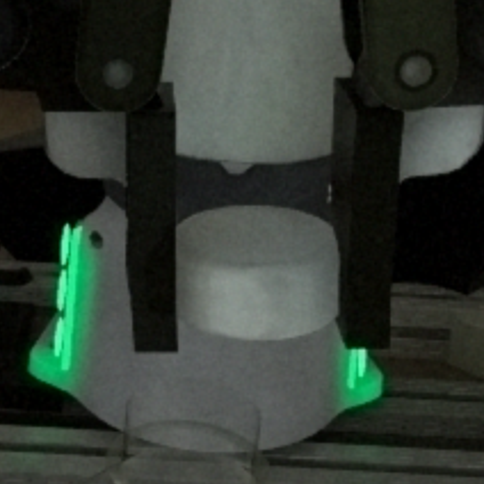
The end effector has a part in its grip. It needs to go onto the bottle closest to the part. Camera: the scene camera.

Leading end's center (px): (253, 300)
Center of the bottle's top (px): (193, 411)
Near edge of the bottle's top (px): (187, 448)
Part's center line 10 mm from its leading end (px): (254, 243)
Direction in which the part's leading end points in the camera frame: [0.02, 0.93, 0.37]
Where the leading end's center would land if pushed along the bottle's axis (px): (241, 404)
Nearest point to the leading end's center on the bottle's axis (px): (204, 304)
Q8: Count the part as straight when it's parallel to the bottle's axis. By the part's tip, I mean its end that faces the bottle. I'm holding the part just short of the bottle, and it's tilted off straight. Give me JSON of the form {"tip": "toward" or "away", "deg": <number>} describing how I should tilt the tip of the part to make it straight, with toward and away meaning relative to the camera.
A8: {"tip": "toward", "deg": 2}
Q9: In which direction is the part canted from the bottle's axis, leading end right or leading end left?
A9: Right
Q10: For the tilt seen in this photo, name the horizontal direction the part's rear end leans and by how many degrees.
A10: Left, 5°
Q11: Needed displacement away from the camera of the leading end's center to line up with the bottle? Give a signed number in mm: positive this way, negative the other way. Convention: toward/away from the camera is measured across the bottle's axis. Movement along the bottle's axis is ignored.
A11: -4.0
